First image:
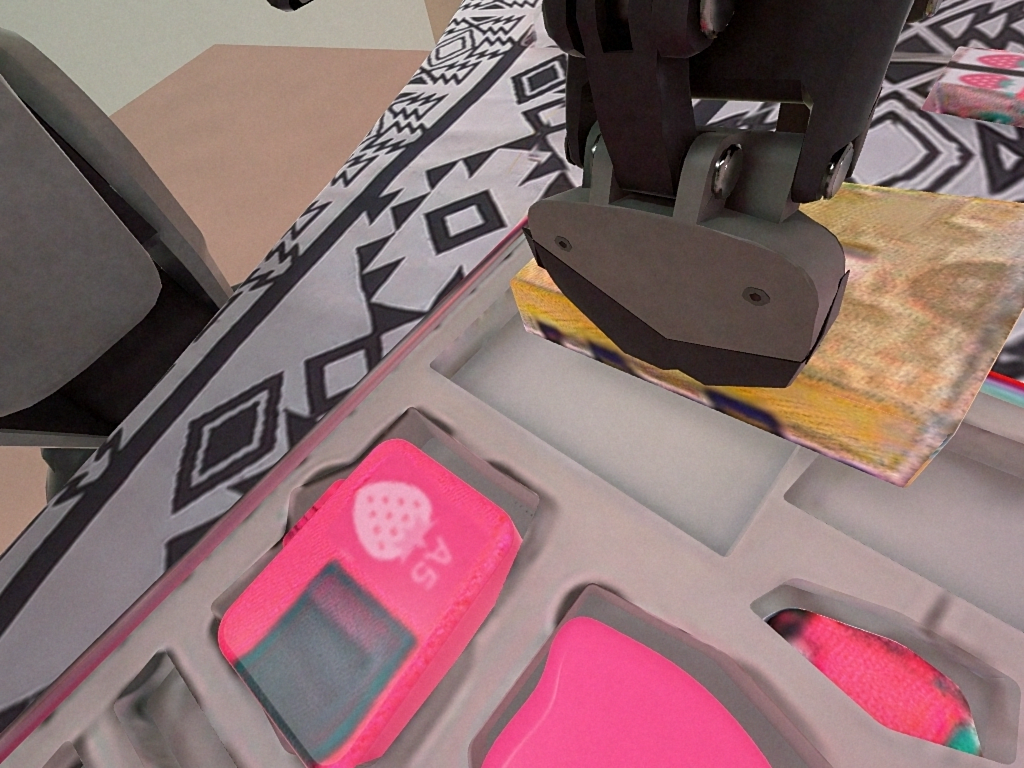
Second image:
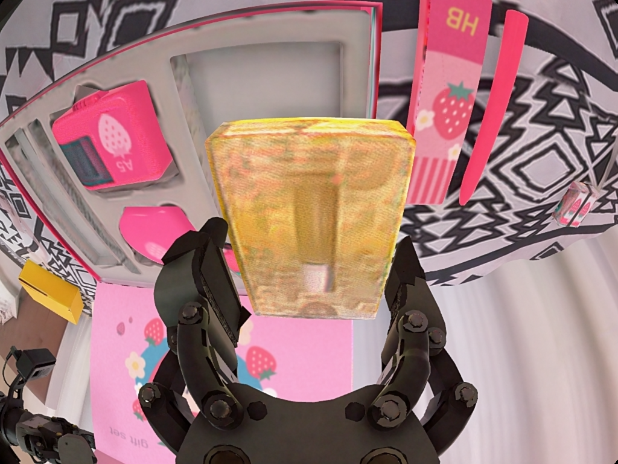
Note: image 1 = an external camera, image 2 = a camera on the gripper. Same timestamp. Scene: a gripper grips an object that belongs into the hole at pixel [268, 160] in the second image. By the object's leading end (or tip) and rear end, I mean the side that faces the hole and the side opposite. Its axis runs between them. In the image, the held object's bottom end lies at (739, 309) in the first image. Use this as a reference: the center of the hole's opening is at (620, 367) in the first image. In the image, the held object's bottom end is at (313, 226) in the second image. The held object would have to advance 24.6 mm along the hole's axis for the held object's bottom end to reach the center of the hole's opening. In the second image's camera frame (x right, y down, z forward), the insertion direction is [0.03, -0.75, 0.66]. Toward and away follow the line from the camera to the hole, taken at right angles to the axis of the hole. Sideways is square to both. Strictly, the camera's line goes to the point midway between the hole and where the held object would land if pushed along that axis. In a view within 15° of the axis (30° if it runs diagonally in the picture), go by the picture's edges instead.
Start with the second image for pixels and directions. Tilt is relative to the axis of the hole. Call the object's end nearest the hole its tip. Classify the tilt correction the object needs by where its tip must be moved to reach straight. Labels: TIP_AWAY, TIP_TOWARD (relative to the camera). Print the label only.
TIP_TOWARD
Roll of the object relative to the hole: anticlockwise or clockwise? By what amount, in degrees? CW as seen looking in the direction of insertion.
0.2° clockwise
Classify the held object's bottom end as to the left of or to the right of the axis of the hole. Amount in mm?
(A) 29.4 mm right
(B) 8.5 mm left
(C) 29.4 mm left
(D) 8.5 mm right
A
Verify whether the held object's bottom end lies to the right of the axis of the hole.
Yes
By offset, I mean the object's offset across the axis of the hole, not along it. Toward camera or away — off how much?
22.8 mm away from the camera.
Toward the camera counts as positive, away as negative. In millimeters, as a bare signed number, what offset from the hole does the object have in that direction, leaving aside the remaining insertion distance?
-22.8
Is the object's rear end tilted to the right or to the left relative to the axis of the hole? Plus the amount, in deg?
0.5° left
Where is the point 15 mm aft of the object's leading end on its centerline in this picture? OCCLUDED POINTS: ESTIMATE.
(313, 245)
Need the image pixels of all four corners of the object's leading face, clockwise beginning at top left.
(222, 122), (400, 118), (370, 291), (260, 292)
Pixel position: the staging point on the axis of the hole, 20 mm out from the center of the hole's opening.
(262, 182)
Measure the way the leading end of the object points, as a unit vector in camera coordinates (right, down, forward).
[0.02, -0.65, 0.76]
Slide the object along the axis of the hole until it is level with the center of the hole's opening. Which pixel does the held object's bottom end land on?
(314, 197)
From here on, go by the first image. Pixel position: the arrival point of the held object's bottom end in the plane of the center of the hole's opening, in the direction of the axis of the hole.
(722, 354)
